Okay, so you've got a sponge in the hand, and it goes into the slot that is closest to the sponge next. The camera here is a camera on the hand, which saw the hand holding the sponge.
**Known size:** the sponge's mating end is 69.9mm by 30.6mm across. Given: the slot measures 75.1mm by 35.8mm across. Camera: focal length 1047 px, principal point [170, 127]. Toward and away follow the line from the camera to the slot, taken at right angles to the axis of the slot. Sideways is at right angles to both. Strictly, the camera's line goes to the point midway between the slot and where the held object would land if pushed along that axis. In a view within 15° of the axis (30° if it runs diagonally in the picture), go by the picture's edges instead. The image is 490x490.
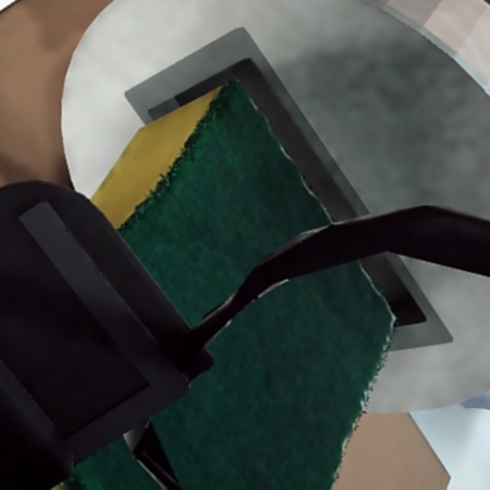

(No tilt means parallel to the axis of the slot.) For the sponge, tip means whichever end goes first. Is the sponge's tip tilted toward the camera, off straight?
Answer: No.

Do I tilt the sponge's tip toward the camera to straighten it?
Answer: Yes.

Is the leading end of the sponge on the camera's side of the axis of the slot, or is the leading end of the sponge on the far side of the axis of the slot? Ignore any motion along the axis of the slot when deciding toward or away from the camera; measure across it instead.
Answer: camera's side

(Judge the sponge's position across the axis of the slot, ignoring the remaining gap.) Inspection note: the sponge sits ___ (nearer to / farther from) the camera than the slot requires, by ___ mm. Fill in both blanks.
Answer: Nearer to, 0.7 mm

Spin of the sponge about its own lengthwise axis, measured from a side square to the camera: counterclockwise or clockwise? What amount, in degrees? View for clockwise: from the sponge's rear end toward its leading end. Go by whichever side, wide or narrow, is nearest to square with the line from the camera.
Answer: 31° clockwise

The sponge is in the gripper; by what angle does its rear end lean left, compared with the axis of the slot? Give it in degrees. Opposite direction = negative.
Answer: -4

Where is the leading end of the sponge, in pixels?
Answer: [270, 218]

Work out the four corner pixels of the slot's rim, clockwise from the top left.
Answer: [144, 107], [251, 56], [428, 320], [311, 344]

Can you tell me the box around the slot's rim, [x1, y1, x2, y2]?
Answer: [144, 56, 428, 344]

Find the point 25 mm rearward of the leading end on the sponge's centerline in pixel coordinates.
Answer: [234, 280]

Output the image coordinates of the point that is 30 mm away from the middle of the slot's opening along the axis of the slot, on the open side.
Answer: [225, 292]

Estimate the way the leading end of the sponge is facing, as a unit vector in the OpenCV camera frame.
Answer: [0.38, -0.46, 0.80]

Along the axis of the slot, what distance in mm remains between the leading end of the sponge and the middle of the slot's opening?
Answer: 4.9 mm

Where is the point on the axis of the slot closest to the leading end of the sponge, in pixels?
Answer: [274, 224]

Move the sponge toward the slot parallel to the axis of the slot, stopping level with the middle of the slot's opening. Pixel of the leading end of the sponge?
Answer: [279, 206]
